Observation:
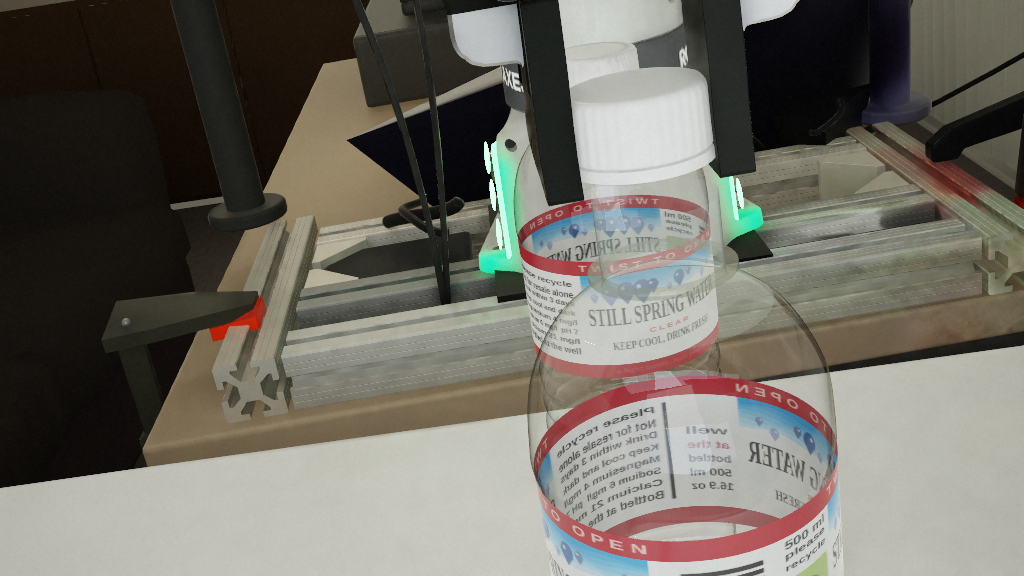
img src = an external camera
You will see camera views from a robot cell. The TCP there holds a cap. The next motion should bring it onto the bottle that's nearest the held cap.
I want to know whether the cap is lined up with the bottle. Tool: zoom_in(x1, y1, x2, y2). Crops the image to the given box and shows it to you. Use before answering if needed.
zoom_in(490, 20, 800, 330)
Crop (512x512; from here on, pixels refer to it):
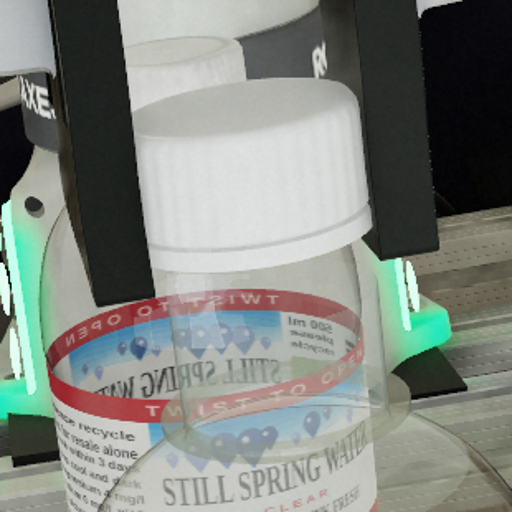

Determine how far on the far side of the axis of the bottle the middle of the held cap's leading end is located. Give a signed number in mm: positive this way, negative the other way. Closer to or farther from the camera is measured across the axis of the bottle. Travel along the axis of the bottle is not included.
-0.7

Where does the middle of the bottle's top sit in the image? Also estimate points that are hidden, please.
(284, 402)

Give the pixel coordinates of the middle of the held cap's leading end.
(250, 232)

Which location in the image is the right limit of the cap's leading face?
(374, 216)

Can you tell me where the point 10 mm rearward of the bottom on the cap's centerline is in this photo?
(240, 147)

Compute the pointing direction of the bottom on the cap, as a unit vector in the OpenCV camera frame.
[0.15, 0.91, 0.37]

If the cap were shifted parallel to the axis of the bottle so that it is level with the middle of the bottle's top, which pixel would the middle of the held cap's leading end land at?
(269, 405)

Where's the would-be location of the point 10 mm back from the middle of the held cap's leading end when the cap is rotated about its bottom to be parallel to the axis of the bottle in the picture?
(240, 147)
